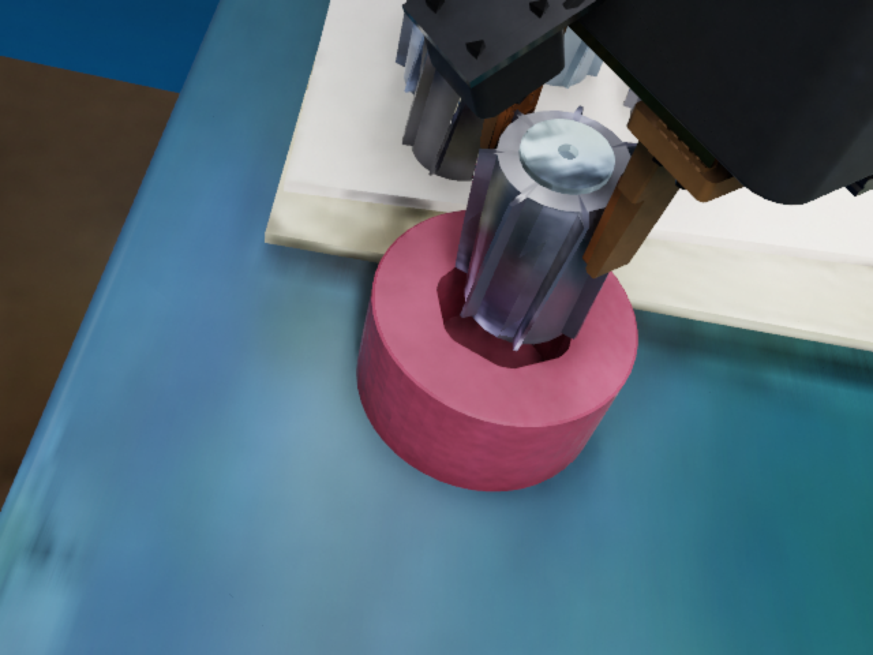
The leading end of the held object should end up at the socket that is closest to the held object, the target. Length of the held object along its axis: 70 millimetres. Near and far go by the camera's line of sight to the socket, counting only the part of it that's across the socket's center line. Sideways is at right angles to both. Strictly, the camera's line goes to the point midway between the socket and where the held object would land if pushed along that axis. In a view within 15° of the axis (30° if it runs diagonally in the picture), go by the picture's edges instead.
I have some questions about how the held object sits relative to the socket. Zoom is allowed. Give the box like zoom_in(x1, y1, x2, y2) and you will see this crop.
zoom_in(300, 60, 710, 470)
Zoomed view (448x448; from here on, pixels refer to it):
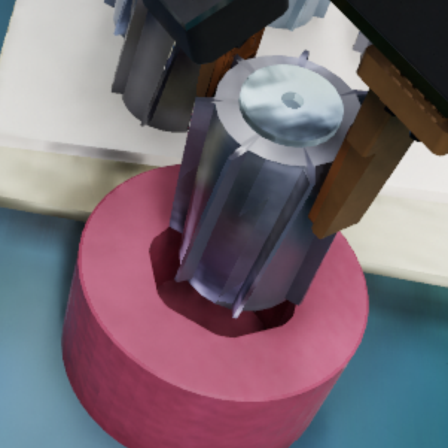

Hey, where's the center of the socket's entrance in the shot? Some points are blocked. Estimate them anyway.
x=226, y=271

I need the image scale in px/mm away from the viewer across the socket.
2.4

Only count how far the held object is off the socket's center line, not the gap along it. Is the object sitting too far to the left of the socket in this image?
No

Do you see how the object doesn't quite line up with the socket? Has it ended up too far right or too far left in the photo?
It's ended up too far right.

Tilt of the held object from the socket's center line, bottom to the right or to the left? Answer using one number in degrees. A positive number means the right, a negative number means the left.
3

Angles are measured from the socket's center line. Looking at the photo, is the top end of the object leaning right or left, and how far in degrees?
Left, 3°

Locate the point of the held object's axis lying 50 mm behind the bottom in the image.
x=275, y=152

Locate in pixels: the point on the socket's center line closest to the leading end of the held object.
x=228, y=266

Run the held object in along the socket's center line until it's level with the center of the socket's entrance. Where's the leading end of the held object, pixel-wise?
x=238, y=263

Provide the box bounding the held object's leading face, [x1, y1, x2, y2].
[179, 209, 302, 310]

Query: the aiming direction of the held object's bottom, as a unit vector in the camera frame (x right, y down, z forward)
[-0.12, 0.56, 0.82]

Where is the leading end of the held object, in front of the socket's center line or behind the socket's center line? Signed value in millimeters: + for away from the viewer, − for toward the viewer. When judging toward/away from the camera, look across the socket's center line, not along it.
4.9

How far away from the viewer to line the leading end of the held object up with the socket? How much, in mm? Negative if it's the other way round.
-4.9

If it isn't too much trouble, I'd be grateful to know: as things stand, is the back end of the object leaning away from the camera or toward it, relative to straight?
Toward

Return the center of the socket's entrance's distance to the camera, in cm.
31.5 cm

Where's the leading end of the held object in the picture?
x=240, y=258

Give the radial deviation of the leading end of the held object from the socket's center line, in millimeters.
5.7 mm
